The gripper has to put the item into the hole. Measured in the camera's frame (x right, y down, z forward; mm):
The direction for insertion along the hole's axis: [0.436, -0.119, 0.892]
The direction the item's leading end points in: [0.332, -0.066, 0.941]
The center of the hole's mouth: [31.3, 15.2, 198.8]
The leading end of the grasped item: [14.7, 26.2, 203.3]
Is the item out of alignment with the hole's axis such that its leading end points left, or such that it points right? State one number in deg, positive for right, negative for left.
-6
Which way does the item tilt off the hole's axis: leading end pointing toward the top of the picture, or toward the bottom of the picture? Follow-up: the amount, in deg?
down, 3 degrees
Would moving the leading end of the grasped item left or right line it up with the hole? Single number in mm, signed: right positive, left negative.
16.2
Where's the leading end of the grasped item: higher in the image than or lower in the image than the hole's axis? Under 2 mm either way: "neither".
lower
